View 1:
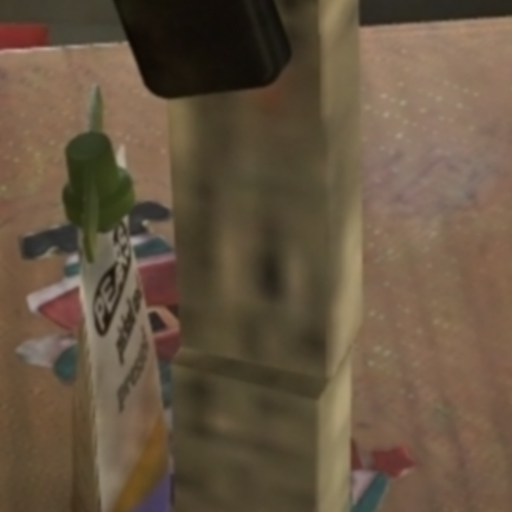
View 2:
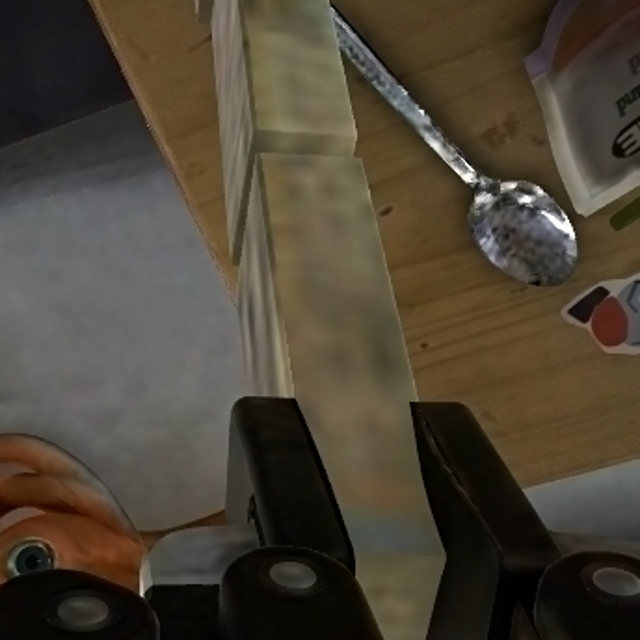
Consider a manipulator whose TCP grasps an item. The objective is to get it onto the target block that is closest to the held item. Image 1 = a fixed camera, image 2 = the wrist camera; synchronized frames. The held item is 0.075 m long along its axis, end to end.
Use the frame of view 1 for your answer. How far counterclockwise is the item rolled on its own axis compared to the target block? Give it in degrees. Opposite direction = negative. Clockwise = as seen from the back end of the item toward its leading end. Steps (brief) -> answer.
Across its leading end, its midline runs from [196, 319] to [348, 351]
Matched to the target block, that would run from [197, 319] to [347, 352]
So it's rolled about 1° counterclockwise
Final answer: +1

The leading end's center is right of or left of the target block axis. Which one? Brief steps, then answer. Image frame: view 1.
Leading end at [272, 335], target block at [261, 351]
Gap along the axis ≈ 3.2 mm
Pushed straight on, it lands at [272, 351]
Its miss has a component of 11.1 px right
Scale that way ≈ 6.44 px/mm
Offset = 11.1 / 6.44 = 1.7 mm
Final answer: right

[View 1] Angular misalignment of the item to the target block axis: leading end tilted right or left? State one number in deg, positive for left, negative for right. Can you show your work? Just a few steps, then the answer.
Leading end at [272, 335]
30 mm back along its center line: [264, 179]
If it were straight, that would be at [269, 180]
The difference has a component of 4.9 px left
At about 6.69 px/mm, that's 4.9 / 6.69 = 0.7 mm
Its back end leans asin(0.7 / 30) = 1° that way, so its leading end points right
Final answer: -1

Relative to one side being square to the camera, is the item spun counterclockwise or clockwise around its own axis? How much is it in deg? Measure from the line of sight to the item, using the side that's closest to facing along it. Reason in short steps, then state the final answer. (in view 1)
Across its leading end, its midline runs from [196, 319] to [348, 351]
Square to the camera, that would run from [191, 339] to [352, 331]
So it's rolled about 22° clockwise
Final answer: 22° clockwise

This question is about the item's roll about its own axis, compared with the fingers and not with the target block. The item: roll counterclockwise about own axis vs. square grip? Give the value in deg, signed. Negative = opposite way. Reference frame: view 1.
0
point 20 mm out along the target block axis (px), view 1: [259, 250]
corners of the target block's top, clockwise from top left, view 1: [205, 305], [354, 341], [318, 400], [167, 362]
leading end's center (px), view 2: [296, 226]
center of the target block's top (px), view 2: [291, 204]
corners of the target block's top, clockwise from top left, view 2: [252, 128], [359, 134], [328, 274], [229, 268]
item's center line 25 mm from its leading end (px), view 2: [313, 333]
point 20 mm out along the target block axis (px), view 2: [304, 289]
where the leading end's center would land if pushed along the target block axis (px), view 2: [294, 213]
